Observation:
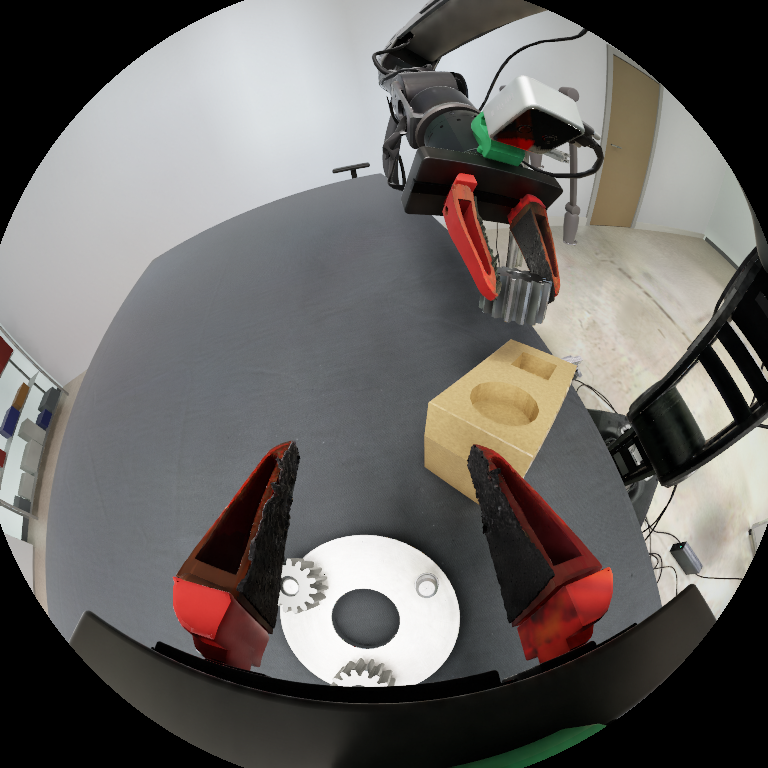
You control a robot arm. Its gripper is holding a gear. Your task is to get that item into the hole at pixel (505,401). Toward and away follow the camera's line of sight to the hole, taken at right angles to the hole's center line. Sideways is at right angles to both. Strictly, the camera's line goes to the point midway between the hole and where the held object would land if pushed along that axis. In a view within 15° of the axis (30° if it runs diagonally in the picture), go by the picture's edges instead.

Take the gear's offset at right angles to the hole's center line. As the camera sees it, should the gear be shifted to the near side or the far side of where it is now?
the near side

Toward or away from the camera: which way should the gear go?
Toward the camera

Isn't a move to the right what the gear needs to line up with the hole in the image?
Yes

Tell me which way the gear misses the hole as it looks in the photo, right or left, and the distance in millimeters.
Left, 9 millimeters
